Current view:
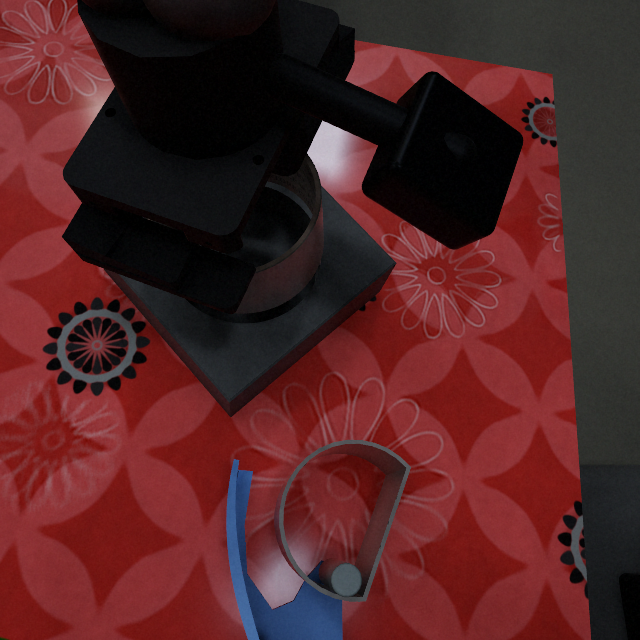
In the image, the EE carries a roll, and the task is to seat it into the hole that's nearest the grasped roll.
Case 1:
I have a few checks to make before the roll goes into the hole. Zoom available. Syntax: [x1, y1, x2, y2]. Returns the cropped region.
[80, 100, 350, 370]
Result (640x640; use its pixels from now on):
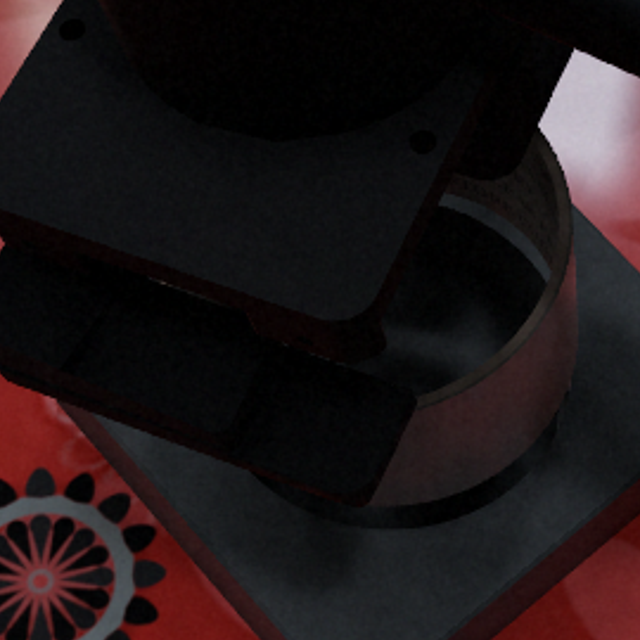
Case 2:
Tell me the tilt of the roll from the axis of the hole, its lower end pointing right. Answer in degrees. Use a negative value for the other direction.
9
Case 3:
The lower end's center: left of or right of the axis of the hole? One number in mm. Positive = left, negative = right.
-1.0
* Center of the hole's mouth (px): (390, 356)
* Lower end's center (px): (395, 335)
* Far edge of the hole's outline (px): (393, 197)
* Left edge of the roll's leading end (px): (213, 342)
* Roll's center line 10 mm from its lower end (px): (388, 314)
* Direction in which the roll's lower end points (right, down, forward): [0.03, 0.34, 0.94]
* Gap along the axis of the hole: 8.8 mm
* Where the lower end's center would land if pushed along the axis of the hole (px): (394, 352)
